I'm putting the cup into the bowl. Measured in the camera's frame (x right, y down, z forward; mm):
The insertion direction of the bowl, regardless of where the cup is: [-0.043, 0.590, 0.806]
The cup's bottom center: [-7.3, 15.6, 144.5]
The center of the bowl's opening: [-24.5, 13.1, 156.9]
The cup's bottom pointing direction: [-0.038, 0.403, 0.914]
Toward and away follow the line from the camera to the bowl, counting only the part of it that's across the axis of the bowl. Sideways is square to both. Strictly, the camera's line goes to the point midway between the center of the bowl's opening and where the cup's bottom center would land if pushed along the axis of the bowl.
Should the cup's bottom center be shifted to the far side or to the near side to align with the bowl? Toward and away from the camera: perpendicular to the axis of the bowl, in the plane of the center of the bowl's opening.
far side
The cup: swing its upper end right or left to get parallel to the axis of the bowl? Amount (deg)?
2° right
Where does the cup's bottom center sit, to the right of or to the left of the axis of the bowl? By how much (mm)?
15.5 mm right
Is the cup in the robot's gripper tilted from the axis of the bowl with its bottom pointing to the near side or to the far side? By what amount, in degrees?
12° to the far side
